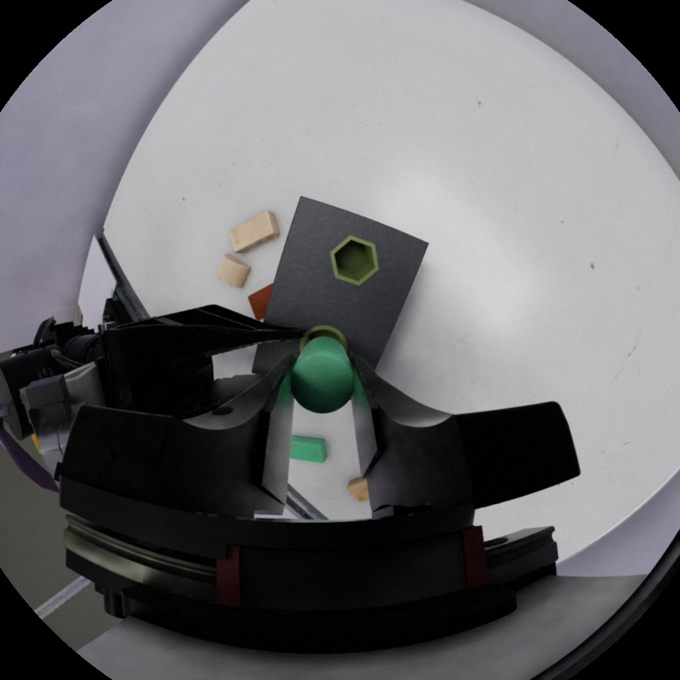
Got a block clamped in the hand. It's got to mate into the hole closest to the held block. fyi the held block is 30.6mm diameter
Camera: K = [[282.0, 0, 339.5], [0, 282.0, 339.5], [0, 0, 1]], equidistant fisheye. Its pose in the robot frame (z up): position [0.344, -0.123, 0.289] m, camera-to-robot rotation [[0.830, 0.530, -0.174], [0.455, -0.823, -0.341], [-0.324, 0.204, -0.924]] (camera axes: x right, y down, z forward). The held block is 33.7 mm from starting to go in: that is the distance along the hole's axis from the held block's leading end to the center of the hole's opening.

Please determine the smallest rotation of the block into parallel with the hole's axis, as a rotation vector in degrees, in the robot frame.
[14, 8, -6]
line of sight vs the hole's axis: 26 degrees
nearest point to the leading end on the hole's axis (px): (323, 369)
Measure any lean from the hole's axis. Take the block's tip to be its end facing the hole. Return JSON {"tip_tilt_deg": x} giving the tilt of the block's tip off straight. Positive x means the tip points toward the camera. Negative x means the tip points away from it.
{"tip_tilt_deg": -17}
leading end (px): (323, 358)
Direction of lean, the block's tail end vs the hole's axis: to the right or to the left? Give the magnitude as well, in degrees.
left, 1 degree
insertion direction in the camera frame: [-0.05, -0.41, 0.91]
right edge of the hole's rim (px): (343, 347)
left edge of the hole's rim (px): (303, 347)
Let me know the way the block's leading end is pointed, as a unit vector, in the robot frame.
[-0.27, -0.27, -0.93]
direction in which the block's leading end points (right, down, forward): [-0.05, -0.11, 0.99]
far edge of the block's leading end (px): (323, 380)
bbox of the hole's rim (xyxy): [303, 329, 342, 365]
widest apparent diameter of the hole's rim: 39 px
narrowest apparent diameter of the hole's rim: 36 px
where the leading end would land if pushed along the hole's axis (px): (323, 338)
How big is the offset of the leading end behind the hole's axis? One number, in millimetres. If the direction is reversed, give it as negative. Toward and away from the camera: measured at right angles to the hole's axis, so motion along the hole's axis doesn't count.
-8.0
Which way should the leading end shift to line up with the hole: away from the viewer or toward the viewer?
away
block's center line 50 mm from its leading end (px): (322, 377)
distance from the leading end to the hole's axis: 8.0 mm
